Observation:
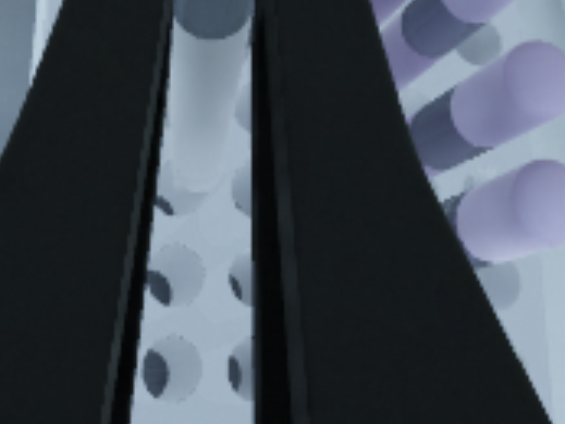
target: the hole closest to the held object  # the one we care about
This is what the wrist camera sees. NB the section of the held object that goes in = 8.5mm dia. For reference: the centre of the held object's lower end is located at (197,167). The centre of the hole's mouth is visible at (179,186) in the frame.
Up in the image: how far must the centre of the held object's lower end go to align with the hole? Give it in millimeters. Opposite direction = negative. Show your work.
Leading end at (197,167), hole at (179,186)
Gap along the axis ≈ 2.0 mm
Pushed straight in, it lands at (195,169)
Its miss has a component of 18.1 px up in the image
Scale that way ≈ 6.19 px/mm
Offset = 18.1 / 6.19 = 2.9 mm
Answer: -2.9
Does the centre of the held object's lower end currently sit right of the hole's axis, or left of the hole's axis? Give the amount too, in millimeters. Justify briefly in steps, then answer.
Leading end at (197,167), hole at (179,186)
Gap along the axis ≈ 2.0 mm
Pushed straight in, it lands at (195,169)
Its miss has a component of 15.9 px right
Scale that way ≈ 5.9 px/mm
Offset = 15.9 / 5.9 = 2.7 mm
Answer: Right, 2.7 mm
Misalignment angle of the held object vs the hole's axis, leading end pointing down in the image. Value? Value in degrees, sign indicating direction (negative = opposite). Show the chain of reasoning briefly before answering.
Leading end at (197,167)
50 mm back along its center line: (203,101)
If it were straight, that would be at (249,105)
The difference has a component of 2.6 px up in the image
At about 7.57 px/mm, that's 2.6 / 7.57 = 0.3 mm
Its top leans asin(0.3 / 50) = 0° that way
Answer: 0
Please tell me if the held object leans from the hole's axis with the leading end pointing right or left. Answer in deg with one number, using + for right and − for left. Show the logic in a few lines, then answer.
Leading end at (197,167)
50 mm back along its center line: (203,101)
If it were straight, that would be at (249,105)
The difference has a component of 45.6 px left
At about 7.36 px/mm, that's 45.6 / 7.36 = 6.2 mm
Its top leans asin(6.2 / 50) = 7° that way, so its leading end points right
Answer: 7
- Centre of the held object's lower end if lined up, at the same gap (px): (180,184)
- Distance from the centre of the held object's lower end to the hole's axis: 4.0 mm
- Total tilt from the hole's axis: 7 degrees
